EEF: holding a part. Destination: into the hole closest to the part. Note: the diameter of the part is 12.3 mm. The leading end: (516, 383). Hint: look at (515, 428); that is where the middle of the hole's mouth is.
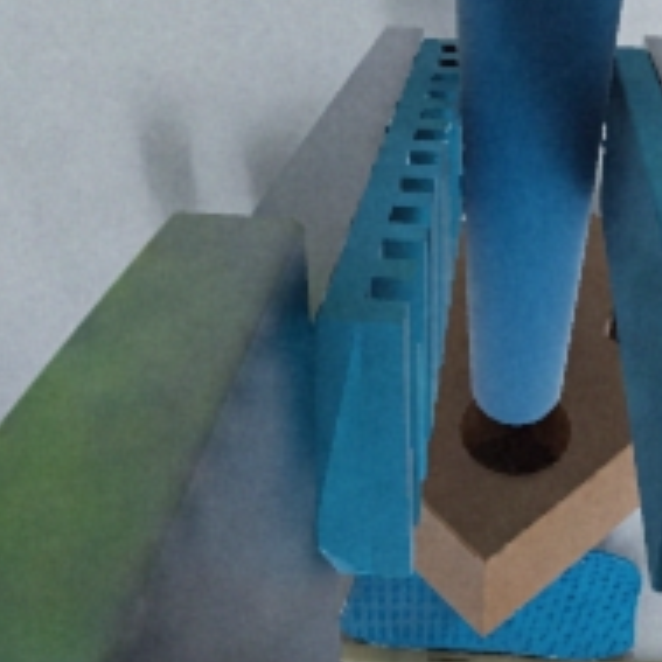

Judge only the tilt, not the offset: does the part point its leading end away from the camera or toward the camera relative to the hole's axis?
away
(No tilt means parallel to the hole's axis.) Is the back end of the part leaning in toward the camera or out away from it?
toward
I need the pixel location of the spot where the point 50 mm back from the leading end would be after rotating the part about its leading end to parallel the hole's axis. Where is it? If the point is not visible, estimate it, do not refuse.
(536, 84)
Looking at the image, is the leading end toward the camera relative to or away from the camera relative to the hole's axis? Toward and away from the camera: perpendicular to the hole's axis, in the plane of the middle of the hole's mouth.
toward
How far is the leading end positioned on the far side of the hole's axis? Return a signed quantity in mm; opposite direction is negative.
-4.1
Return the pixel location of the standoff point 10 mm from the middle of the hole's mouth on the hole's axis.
(518, 390)
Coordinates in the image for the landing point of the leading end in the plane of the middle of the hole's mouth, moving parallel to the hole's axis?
(511, 450)
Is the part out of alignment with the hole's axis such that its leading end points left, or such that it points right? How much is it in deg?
0°
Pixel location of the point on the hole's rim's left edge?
(459, 424)
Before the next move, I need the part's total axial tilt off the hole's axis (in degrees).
15°
